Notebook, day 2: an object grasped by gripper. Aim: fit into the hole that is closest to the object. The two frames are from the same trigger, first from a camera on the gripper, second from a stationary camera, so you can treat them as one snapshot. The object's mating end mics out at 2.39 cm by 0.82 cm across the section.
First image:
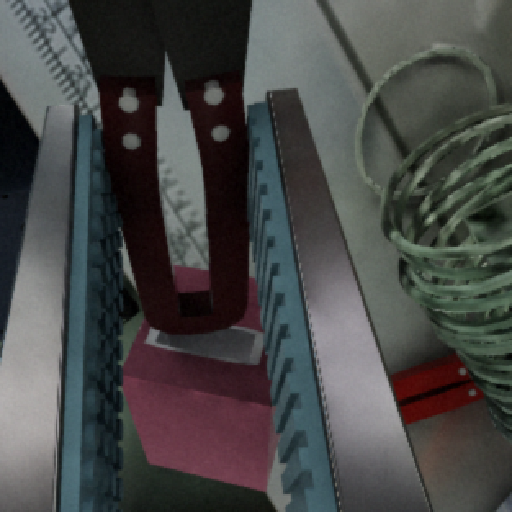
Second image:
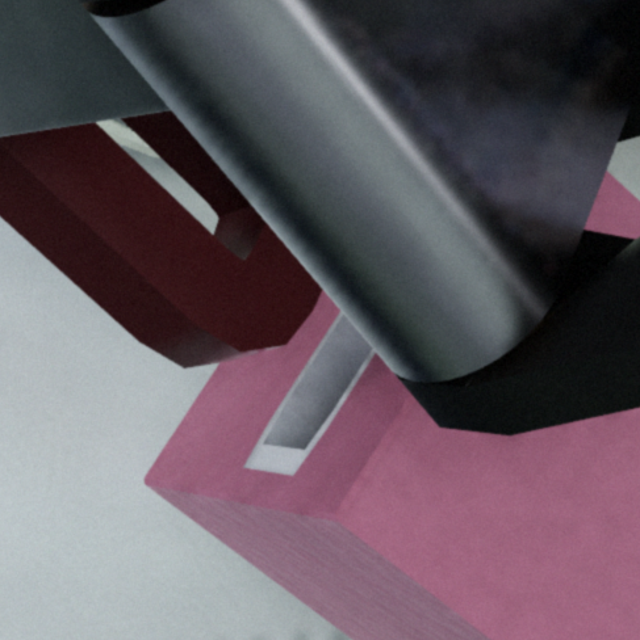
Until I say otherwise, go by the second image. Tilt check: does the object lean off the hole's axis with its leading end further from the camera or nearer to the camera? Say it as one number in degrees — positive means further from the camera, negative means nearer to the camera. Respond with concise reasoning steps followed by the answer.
Leading end at (293, 298)
20 mm back along its center line: (138, 149)
If it were straight, that would be at (122, 158)
The difference has a component of 5.5 px nearer to the camera
At about 3.3 px/mm, that's 5.5 / 3.3 = 1.7 mm
Its back end leans asin(1.7 / 20) = 5° that way, so its leading end points further from the camera
Answer: 5
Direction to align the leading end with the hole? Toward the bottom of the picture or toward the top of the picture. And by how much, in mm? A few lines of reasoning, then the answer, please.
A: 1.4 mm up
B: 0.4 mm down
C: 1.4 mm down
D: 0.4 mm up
Leading end at (293, 298), hole at (357, 330)
Gap along the axis ≈ 6.9 mm
Pushed straight in, it lands at (350, 345)
Its miss has a component of 15.5 px toward the bottom of the picture
Scale that way ≈ 11.28 px/mm
Offset = 15.5 / 11.28 = 1.4 mm
Answer: A
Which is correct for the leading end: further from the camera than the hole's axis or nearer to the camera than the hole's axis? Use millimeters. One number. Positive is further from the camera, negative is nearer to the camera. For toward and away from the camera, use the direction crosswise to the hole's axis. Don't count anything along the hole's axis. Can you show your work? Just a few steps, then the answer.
The second image: leading end at (293, 298), hole at (357, 330)
The first image: leading end at (197, 321), hole at (205, 338)
Let g be the gap along the axis, d the offset away from the second image's camera, and s the offset downward in the second image
s ≈ 1.4 mm
In the second image it looks 6.1 mm out along the axis: 0.92 g + 0.4 d = 6.1
In the first image it looks -1.5 mm across the axis (right is positive): 0.61 d - 0.79 s = -1.5
Solving: g = 6.9 mm, d = -0.6 mm
Answer: -0.6
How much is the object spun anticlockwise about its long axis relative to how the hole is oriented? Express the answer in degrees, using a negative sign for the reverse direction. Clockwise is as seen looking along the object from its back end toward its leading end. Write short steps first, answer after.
Across its leading end, its midline runs from (264, 364) to (322, 235)
Matched to the hole, that would run from (245, 366) to (341, 232)
So it's rolled about 20° anticlockwise
Answer: 20
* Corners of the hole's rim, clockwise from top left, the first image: (165, 316), (256, 332), (248, 362), (154, 343)
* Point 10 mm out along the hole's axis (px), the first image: (203, 314)
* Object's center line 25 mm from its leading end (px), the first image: (190, 259)
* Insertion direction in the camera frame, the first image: [0.05, 0.65, 0.76]
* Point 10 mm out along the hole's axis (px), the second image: (276, 263)
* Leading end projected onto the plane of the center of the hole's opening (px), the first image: (199, 338)
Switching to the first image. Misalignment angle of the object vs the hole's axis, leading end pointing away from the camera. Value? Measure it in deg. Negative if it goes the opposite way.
6
